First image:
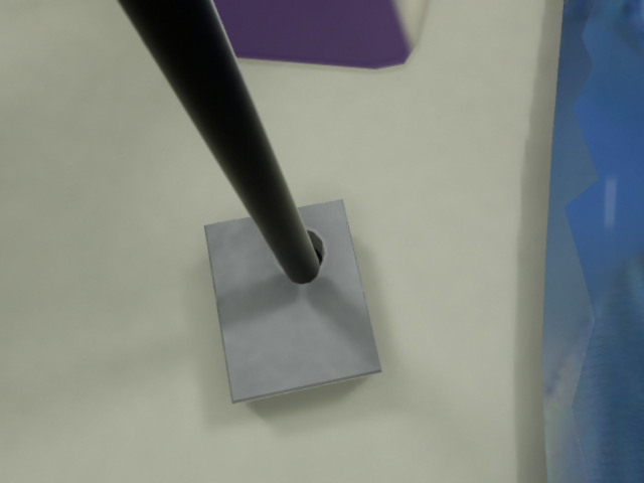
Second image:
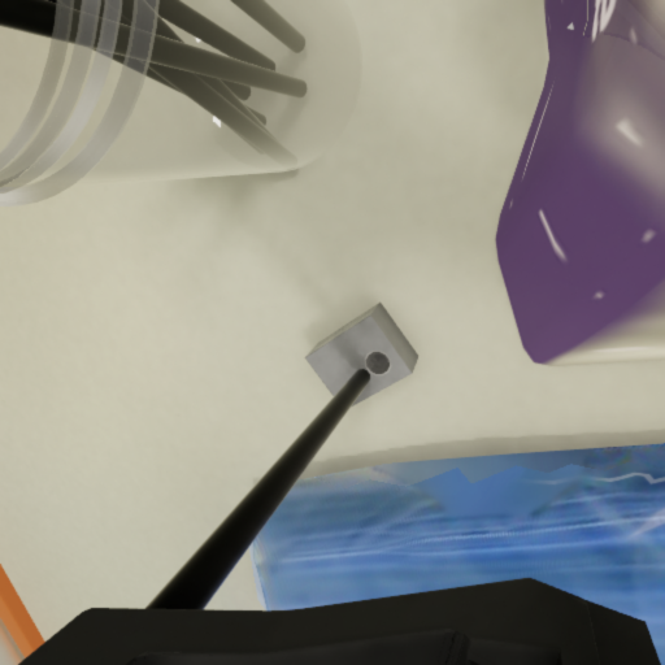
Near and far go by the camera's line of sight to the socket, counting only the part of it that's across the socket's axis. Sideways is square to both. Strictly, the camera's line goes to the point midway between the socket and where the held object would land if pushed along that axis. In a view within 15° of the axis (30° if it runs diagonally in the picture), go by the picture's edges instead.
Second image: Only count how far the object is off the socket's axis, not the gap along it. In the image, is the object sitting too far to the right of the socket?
No
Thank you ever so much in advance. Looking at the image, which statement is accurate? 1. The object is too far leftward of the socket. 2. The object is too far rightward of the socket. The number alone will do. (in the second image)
1
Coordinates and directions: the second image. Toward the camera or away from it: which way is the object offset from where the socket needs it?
Away
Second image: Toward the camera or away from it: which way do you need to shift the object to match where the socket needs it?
Toward
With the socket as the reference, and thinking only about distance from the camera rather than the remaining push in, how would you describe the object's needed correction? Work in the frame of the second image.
Closer to the camera
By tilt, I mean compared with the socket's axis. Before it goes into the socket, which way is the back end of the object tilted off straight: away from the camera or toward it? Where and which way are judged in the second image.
The back end is tilted 9° toward the camera.
